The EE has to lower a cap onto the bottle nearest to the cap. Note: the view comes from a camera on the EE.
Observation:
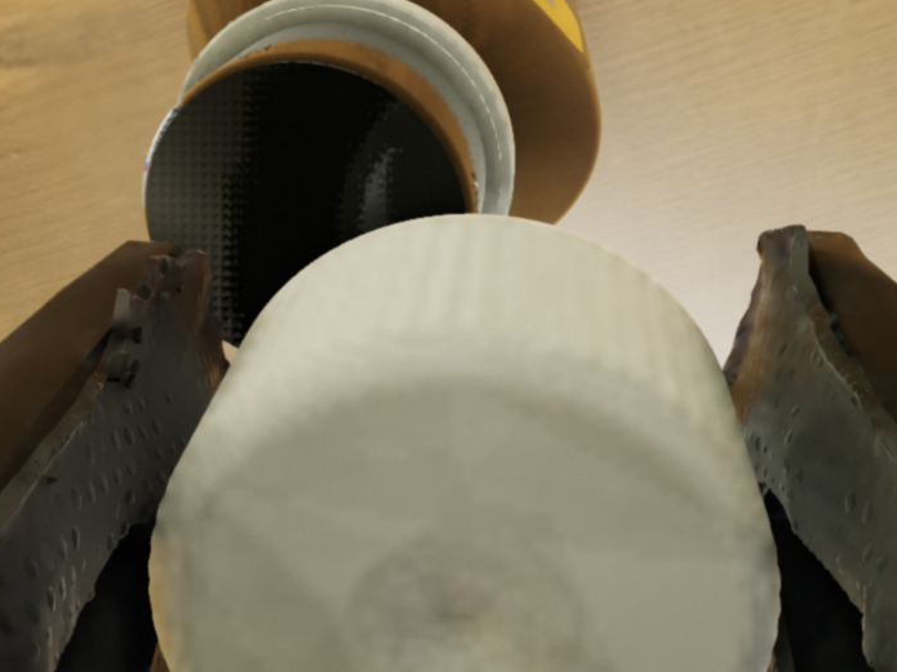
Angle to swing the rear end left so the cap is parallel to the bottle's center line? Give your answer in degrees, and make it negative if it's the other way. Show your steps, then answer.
Leading end at [476, 454]
10 mm back along its center line: [466, 558]
If it were straight, that would be at [463, 558]
The difference has a component of 2.5 px right
At about 19.52 px/mm, that's 2.5 / 19.52 = 0.1 mm
Its rear end leans asin(0.1 / 10) = 1° that way, so its leading end points left
=> 1
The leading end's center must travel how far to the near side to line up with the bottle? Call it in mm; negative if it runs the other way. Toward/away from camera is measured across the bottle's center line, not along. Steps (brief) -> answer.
Leading end at [476, 454], bottle at [305, 224]
Gap along the axis ≈ 19.1 mm
Pushed straight on, it lands at [492, 321]
Its miss has a component of 30.5 px to the far side
Scale that way ≈ 12.29 px/mm
Offset = 30.5 / 12.29 = 2.5 mm
=> 2.5
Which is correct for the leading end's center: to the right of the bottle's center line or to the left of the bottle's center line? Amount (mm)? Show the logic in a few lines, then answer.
Leading end at [476, 454], bottle at [305, 224]
Gap along the axis ≈ 19.1 mm
Pushed straight on, it lands at [492, 321]
Its miss has a component of 208.9 px right
Scale that way ≈ 13.42 px/mm
Offset = 208.9 / 13.42 = 15.6 mm
=> Right, 15.6 mm
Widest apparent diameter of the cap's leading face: 513 px
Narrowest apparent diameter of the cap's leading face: 441 px
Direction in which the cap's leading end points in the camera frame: [0.04, -0.39, 0.92]
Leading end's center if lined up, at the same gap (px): [235, 334]
